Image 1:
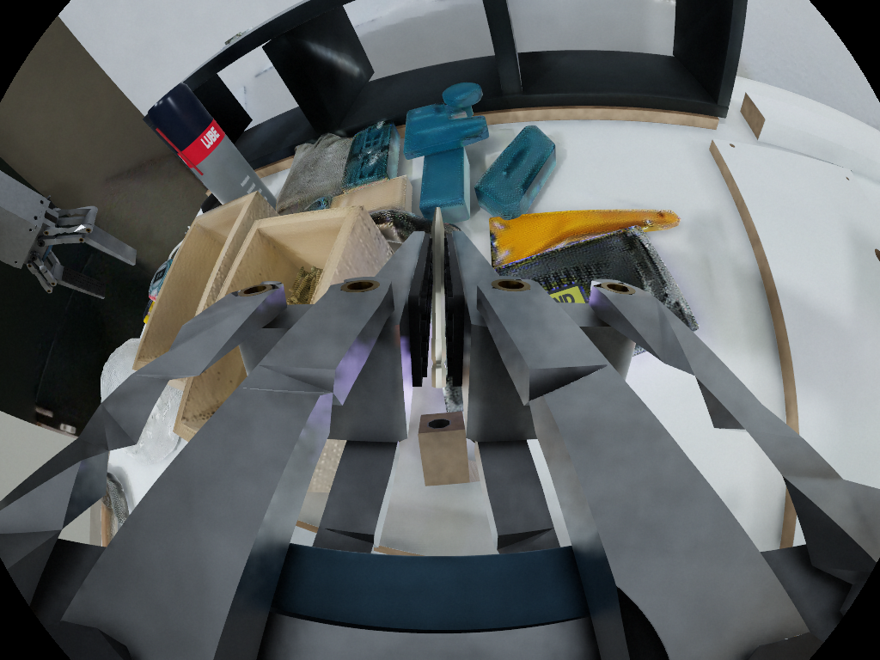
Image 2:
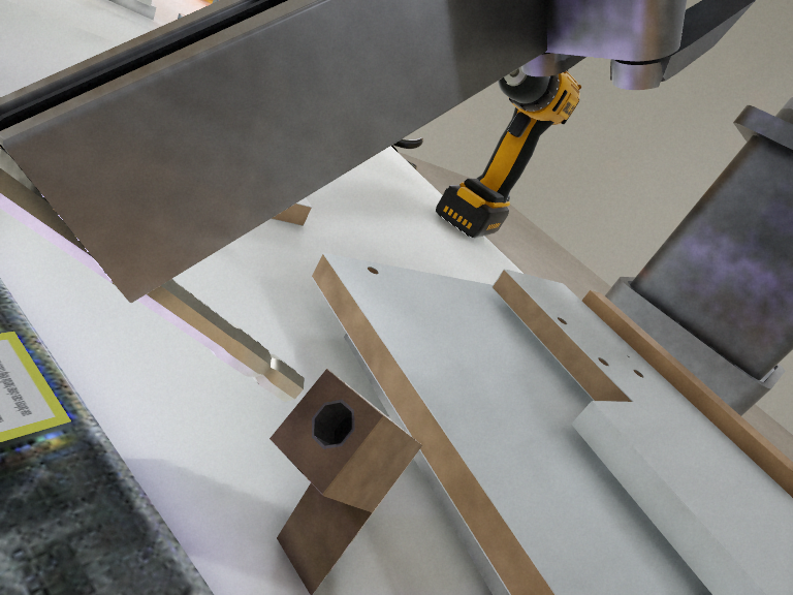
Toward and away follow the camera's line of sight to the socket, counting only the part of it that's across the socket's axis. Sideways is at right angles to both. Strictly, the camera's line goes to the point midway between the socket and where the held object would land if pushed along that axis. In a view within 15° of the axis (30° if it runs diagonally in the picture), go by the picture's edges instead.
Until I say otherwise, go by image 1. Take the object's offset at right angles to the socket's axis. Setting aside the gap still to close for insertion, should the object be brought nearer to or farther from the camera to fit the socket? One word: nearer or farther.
farther
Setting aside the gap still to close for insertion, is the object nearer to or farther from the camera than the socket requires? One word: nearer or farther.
nearer
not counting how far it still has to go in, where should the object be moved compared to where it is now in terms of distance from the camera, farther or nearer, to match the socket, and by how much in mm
farther, 1.7 mm
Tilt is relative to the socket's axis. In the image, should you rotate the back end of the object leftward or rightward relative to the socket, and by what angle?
Leftward, 5°
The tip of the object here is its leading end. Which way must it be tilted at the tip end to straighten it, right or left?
right
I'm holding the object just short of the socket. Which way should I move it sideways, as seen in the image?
Left.
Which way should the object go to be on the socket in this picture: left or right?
left
